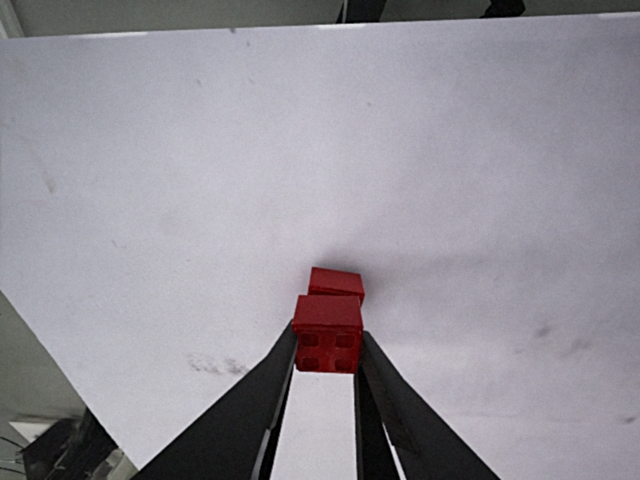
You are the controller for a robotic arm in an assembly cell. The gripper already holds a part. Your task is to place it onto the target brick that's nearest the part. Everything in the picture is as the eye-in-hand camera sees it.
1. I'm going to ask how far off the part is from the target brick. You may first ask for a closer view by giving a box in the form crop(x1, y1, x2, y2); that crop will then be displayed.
crop(260, 280, 360, 380)
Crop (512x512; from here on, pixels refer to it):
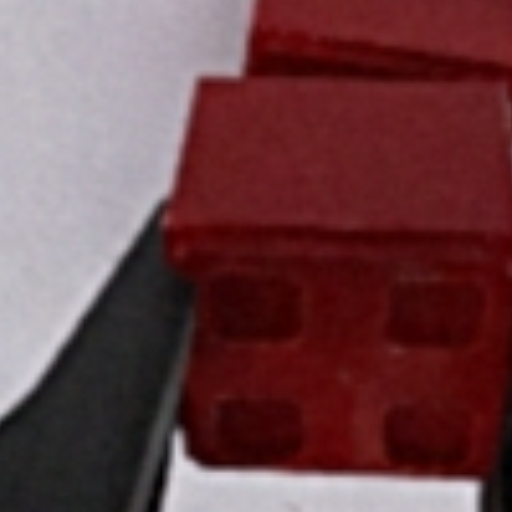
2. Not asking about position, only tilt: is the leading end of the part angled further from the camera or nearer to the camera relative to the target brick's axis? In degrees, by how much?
0°
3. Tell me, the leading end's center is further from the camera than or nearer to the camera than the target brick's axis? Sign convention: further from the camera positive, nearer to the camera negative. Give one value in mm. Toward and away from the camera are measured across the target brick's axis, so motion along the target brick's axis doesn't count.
0.0
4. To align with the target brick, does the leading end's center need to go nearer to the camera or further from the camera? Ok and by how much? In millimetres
0.0 mm
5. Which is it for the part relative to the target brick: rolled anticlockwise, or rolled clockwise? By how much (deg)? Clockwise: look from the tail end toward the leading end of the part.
Anticlockwise, 9°
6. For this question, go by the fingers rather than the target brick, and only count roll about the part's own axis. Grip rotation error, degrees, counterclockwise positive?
+9°
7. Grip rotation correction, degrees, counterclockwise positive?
-9°
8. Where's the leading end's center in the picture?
(347, 195)
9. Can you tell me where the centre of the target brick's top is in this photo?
(370, 172)
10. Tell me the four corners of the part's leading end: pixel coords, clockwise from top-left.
(194, 73), (505, 82), (485, 305), (208, 294)
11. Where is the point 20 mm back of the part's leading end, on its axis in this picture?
(344, 365)
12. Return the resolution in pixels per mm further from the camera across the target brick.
7.1
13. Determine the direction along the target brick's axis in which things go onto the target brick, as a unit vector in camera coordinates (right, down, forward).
[0.05, -0.40, 0.91]
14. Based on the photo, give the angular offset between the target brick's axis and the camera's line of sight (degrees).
43°
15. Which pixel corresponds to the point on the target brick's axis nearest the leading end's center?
(370, 195)
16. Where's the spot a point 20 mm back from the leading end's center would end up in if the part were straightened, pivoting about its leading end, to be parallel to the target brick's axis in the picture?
(344, 363)
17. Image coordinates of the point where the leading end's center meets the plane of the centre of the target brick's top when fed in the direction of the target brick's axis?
(347, 171)
